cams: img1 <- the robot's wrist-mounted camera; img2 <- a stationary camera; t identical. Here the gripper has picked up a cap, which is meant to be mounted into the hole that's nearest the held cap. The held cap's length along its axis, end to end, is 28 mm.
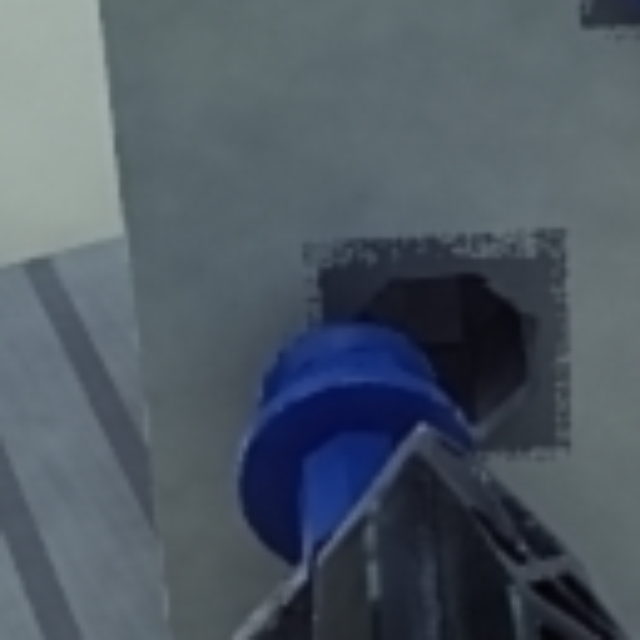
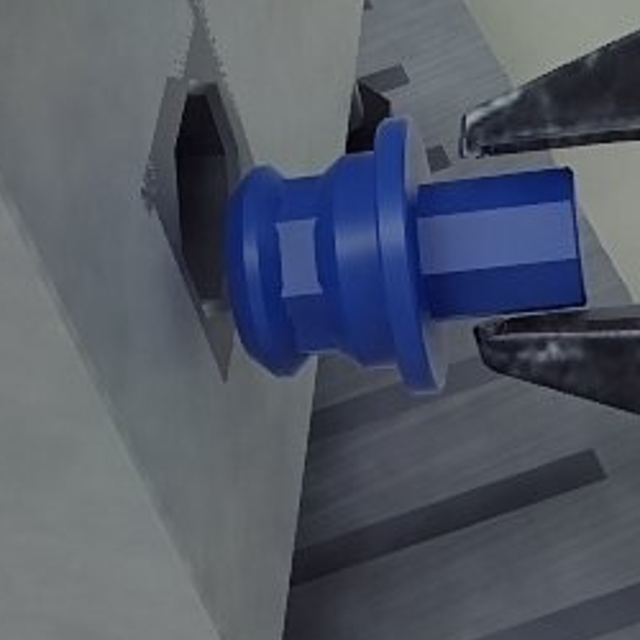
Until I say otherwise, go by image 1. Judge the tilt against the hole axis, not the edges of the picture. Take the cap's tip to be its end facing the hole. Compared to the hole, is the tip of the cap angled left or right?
Left.
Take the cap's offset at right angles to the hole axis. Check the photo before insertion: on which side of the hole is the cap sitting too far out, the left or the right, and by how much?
The left, 9.9 mm
